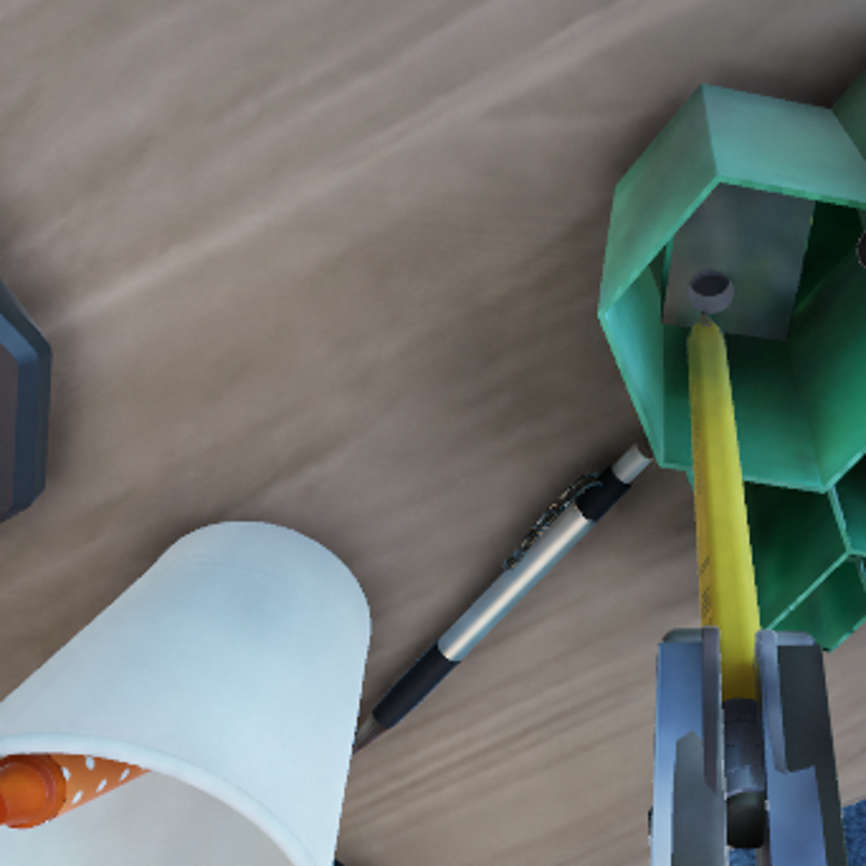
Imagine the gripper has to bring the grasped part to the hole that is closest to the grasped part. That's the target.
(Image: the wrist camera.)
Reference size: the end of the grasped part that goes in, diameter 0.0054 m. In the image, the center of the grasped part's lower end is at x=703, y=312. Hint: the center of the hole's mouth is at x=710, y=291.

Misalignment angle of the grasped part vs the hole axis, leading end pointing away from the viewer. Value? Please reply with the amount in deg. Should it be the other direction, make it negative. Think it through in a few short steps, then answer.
If it were straight, the grasped part would be seen about 19° from end-on
It's seen about 20° from end-on
Its rear end leans 20 - 19 = 1° away from the viewer, so its leading end points toward the viewer
=> -1
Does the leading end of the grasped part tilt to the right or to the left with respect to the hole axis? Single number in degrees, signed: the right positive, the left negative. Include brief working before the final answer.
Leading end at x=703, y=312
50 mm back along its center line: x=711, y=410
If it were straight, that would be at x=710, y=406
The difference has a component of 0.7 px to the right
At about 5.72 px/mm, that's 0.7 / 5.72 = 0.1 mm
Its rear end leans asin(0.1 / 50) = 0° that way
=> 0
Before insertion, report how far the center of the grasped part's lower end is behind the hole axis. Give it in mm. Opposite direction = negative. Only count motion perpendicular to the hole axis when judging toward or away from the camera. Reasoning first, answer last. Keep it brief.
Leading end at x=703, y=312, hole at x=710, y=291
Gap along the axis ≈ 2.1 mm
Pushed straight in, it lands at x=703, y=308
Its miss has a component of 16.2 px away from the viewer
Scale that way ≈ 4.51 px/mm
Offset = 16.2 / 4.51 = 3.6 mm
=> +3.6
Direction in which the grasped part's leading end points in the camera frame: [-0.03, -0.46, 0.89]
